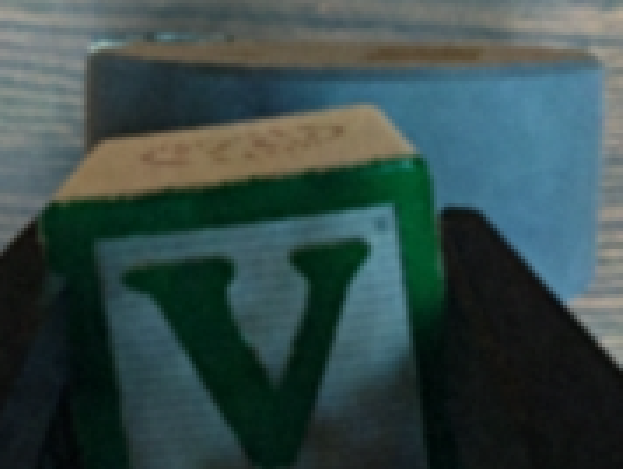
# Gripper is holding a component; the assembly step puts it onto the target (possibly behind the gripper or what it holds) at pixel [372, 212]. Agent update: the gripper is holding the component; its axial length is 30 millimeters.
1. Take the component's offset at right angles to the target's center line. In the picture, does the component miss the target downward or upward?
It misses downward in the picture.
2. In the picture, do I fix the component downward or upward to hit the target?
Fix it upward in the picture.
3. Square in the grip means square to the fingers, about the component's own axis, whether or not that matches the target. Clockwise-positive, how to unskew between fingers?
+8°
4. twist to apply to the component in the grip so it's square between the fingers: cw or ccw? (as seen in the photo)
cw
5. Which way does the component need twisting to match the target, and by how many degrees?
Clockwise, 9°
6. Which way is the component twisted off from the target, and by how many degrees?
Counterclockwise, 9°
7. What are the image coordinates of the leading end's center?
(256, 261)
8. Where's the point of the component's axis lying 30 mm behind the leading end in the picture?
(257, 366)
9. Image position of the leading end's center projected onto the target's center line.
(387, 236)
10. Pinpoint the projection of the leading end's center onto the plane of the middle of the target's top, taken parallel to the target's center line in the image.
(254, 234)
